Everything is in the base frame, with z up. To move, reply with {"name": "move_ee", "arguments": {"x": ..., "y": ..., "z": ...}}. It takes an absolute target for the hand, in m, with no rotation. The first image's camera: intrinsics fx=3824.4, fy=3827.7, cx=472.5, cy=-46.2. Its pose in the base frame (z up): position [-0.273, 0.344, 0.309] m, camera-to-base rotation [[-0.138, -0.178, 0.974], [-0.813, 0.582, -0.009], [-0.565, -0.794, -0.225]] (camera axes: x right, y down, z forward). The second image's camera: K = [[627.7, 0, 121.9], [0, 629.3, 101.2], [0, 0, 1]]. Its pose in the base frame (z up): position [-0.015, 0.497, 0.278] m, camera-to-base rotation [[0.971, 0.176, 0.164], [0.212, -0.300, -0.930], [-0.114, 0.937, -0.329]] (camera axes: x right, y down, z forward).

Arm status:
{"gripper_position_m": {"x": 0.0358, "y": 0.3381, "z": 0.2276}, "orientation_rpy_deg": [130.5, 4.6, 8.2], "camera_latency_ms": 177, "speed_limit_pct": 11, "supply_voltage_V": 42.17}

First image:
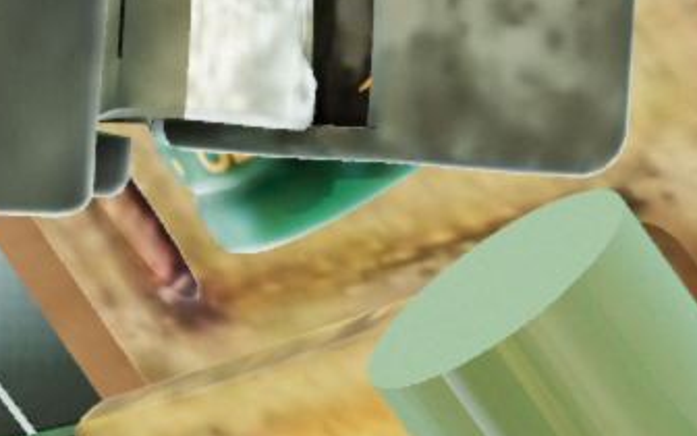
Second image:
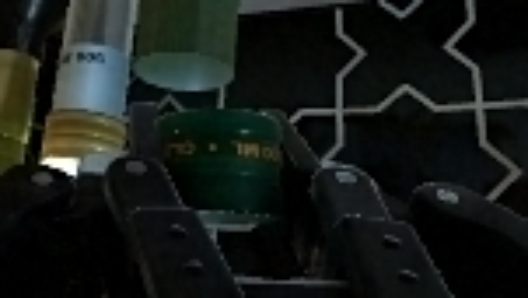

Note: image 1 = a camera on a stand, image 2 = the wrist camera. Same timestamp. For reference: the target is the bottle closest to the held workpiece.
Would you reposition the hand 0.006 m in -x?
{"name": "move_ee", "arguments": {"x": 0.0298, "y": 0.3381, "z": 0.2276}}
